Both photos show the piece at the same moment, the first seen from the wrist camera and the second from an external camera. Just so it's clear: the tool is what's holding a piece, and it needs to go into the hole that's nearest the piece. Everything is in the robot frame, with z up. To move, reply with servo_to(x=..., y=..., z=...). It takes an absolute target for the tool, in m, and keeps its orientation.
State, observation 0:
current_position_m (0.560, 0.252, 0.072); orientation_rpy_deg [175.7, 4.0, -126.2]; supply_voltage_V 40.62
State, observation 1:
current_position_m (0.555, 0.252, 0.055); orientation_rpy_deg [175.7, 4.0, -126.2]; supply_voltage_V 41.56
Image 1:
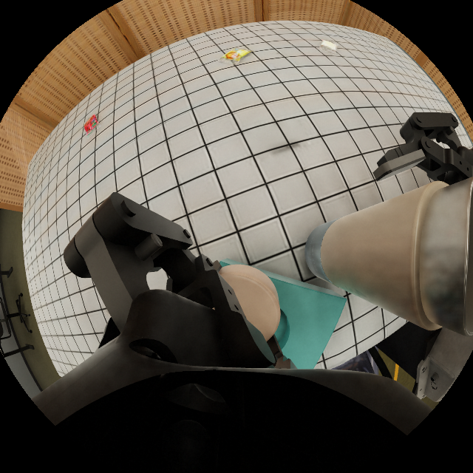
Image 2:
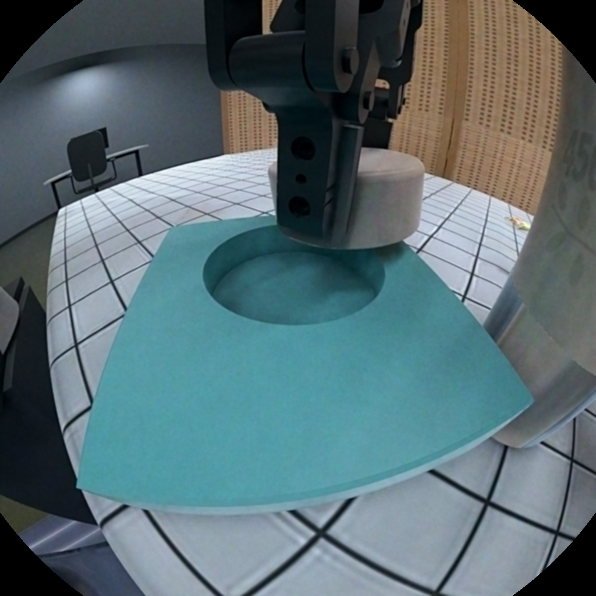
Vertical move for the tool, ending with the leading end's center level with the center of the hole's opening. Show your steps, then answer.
Now at (0.555, 0.252, 0.055)
Move by (0.000, 0.000, -0.009)
x: 0.555 + 0.000 = 0.555
y: 0.252 + 0.000 = 0.252
z: 0.055 - 0.009 = 0.046
Final answer: servo_to(x=0.555, y=0.252, z=0.046)
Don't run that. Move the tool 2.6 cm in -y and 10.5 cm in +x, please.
servo_to(x=0.660, y=0.226, z=0.055)
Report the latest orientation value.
[175.7, 4.0, -126.2]
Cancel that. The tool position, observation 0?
(0.560, 0.252, 0.072)
